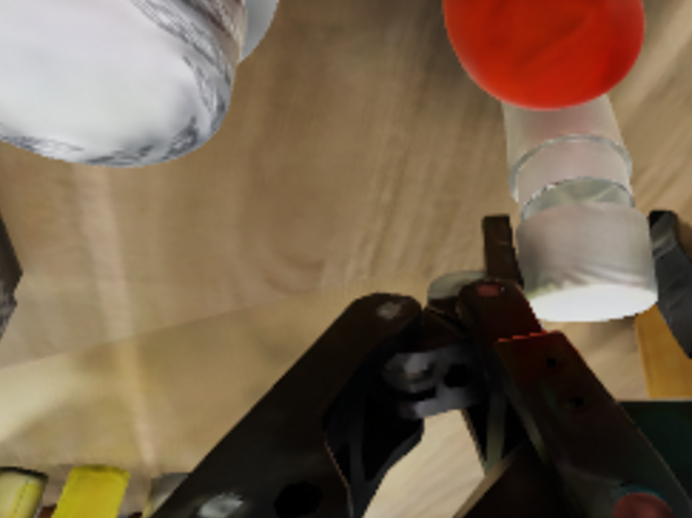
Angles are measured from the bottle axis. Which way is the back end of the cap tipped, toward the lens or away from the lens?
Away from the lens
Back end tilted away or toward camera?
away
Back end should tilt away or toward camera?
toward
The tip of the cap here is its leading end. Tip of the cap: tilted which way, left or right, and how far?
3.9° to the right
